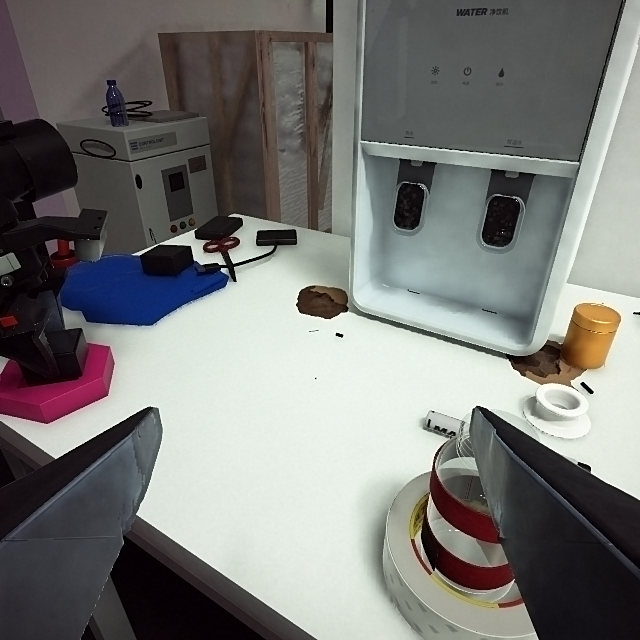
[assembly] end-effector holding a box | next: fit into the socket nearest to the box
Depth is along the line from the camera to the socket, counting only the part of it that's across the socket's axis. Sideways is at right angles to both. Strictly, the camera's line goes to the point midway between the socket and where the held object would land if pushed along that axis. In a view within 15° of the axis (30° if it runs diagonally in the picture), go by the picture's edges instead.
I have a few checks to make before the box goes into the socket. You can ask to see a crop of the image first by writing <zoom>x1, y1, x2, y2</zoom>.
<zoom>0, 310, 130, 440</zoom>
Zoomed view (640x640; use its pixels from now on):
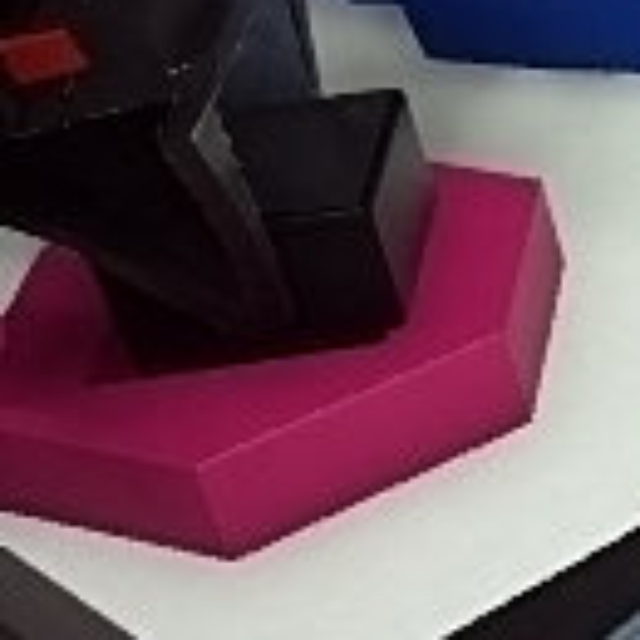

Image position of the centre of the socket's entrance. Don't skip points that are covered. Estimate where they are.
x=265, y=287

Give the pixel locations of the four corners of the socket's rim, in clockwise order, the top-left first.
x=153, y=235, x=430, y=197, x=385, y=343, x=79, y=388

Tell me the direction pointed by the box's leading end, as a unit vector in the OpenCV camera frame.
[0.00, 0.86, 0.51]

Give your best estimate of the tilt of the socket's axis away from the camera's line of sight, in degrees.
59°

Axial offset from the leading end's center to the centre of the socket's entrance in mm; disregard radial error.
0.5 mm

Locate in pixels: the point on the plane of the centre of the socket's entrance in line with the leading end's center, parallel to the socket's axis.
x=295, y=285

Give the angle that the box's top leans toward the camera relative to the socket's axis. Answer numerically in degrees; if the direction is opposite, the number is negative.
0

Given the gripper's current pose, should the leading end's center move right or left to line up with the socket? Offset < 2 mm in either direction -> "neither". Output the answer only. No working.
left

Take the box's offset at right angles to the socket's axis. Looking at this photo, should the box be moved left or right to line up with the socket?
It should be moved left.

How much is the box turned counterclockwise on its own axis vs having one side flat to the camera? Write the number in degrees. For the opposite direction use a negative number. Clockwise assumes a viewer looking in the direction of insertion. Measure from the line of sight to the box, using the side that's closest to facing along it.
-19
